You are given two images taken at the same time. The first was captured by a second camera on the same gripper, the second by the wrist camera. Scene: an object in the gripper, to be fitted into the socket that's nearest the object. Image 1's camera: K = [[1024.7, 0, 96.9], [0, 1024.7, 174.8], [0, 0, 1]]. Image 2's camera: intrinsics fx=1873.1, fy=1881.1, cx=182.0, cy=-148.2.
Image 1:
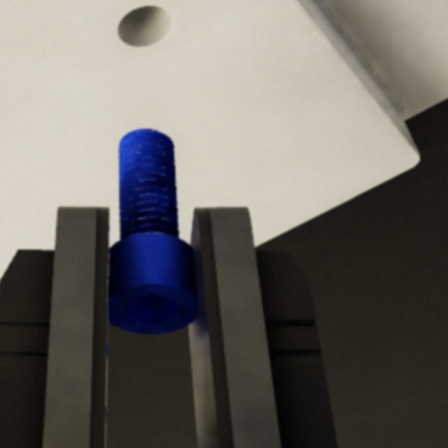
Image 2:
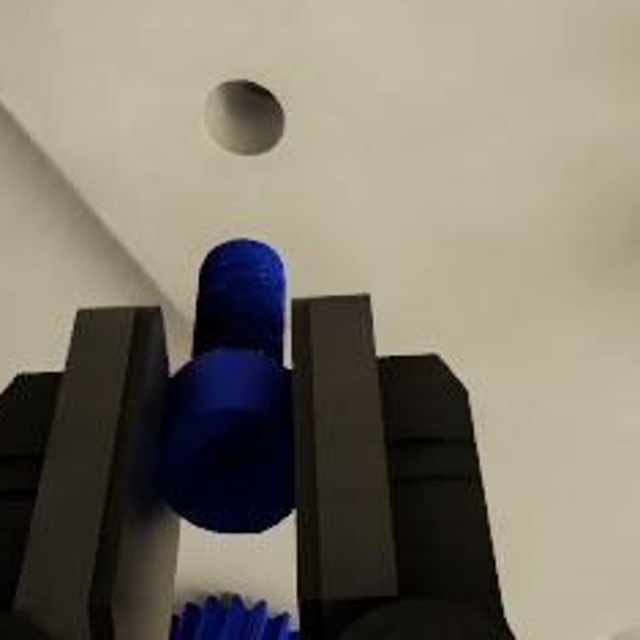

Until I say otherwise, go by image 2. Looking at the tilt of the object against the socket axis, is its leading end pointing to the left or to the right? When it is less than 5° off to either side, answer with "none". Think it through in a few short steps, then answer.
Leading end at (242, 275)
20 mm back along its center line: (235, 407)
If it were straight, that would be at (194, 402)
The difference has a component of 39.3 px to the right
At about 11.84 px/mm, that's 39.3 / 11.84 = 3.3 mm
Its rear end leans asin(3.3 / 20) = 9° that way, so its leading end points to the left
Answer: Left
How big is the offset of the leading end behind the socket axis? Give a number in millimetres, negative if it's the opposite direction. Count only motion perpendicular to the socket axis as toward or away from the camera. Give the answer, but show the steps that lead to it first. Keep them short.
Image 2: leading end at (242, 275), socket at (242, 118)
Image 1: leading end at (146, 145), socket at (145, 27)
Let g be the gap along the axis, d the offset away from image 2's camera, and s the offset to the right in image 2
s ≈ 5.9 mm
In image 2 it looks 13.4 mm out along the axis: 0.5 g + 0.86 d - 0.02 s = 13.4
In image 1 it looks 16.6 mm out along the axis: 0.71 g - 0.56 d - 0.43 s = 16.6
Solving: g = 27.0 mm, d = 0.0 mm
Answer: 0.0
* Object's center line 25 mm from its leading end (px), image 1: (151, 288)
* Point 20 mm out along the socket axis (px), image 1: (170, 116)
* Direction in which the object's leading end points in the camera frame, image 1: [0.00, -0.77, 0.63]
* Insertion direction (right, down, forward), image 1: [-0.17, -0.78, 0.61]
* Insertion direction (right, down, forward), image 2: [0.23, -0.34, 0.91]
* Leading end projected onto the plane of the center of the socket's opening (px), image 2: (292, 140)
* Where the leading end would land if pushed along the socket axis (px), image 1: (113, 20)
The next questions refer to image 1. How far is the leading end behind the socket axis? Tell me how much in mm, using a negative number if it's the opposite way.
-3.5
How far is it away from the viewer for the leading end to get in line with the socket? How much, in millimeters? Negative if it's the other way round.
3.5
